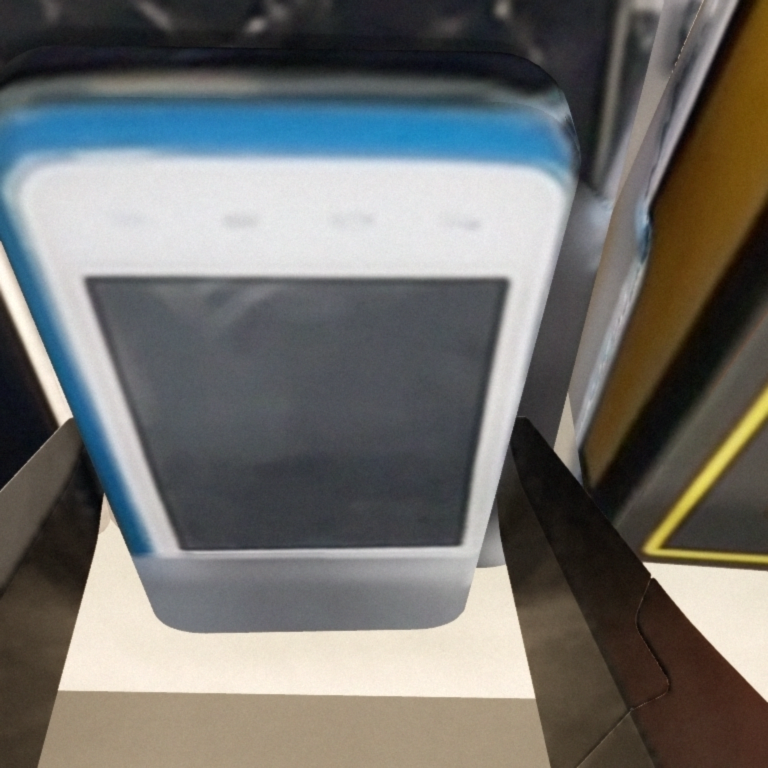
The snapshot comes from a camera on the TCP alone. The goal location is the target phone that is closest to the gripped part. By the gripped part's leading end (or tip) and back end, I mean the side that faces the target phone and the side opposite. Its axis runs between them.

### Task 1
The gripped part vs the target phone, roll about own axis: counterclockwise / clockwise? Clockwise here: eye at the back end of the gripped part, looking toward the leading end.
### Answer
clockwise
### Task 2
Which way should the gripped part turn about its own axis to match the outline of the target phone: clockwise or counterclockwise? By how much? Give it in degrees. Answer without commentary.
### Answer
3.1 degrees counterclockwise
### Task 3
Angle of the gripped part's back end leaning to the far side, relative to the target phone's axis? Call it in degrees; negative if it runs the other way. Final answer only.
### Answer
-0.2
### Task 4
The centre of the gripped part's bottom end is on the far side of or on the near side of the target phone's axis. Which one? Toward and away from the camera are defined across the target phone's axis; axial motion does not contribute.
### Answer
far side
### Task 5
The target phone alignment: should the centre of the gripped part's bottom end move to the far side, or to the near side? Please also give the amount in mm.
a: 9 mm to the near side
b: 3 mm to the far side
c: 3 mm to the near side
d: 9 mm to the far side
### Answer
a
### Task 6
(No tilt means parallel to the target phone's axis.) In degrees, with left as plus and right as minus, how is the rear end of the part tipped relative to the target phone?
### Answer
-2.2°
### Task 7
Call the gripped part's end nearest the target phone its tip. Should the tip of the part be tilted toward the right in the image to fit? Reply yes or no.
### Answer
yes
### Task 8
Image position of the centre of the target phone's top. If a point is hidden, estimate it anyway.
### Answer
(326, 362)
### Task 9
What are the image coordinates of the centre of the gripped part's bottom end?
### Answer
(302, 411)
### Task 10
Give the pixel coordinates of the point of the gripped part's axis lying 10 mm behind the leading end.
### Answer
(300, 465)
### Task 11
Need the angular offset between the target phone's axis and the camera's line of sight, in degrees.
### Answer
50.3
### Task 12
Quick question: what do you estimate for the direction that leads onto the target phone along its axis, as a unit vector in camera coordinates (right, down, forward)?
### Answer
[0.00, -0.78, 0.62]
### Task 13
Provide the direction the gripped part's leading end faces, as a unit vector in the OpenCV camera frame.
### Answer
[-0.03, -0.78, 0.62]
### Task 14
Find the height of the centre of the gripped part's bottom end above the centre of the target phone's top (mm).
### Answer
3
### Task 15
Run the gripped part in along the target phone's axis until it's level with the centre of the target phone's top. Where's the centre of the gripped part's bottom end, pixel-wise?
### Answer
(303, 398)
